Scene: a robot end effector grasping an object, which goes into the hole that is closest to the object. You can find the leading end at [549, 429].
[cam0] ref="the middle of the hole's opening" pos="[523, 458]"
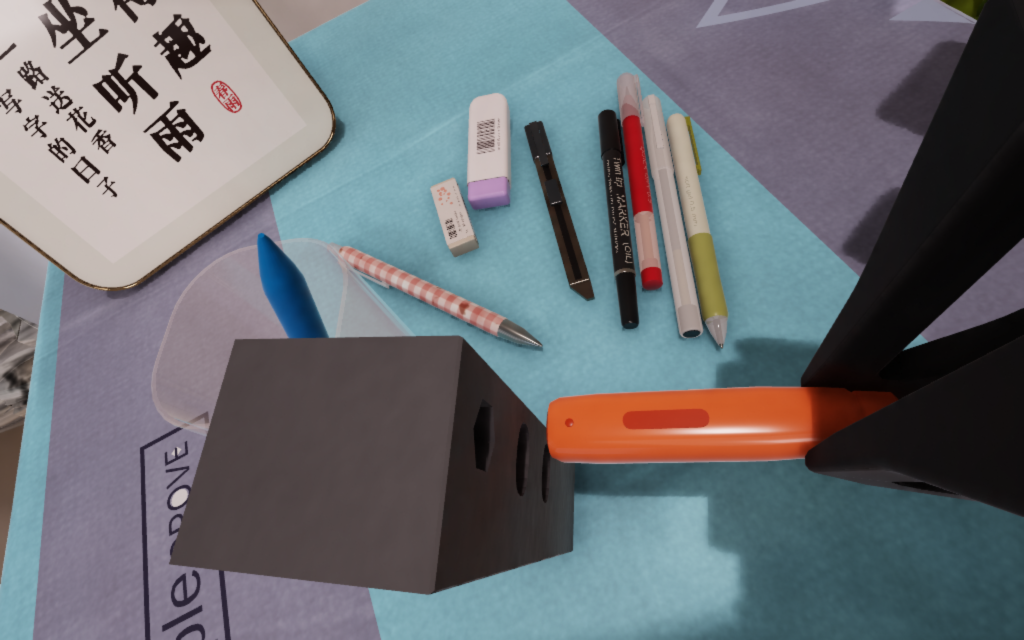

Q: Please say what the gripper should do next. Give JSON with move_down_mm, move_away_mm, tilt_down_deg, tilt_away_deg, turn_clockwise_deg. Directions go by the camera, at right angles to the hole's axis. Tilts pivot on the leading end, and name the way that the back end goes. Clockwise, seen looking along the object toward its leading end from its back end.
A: {"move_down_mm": 7.0, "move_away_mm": -1.7, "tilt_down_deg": 3, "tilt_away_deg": 3, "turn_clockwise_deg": 0}
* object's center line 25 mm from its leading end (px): [656, 426]
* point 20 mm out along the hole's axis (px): [608, 462]
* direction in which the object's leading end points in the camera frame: [-0.96, 0.09, 0.28]
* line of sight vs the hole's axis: 77°
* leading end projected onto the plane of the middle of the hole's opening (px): [525, 429]
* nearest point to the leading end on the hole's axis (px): [547, 459]
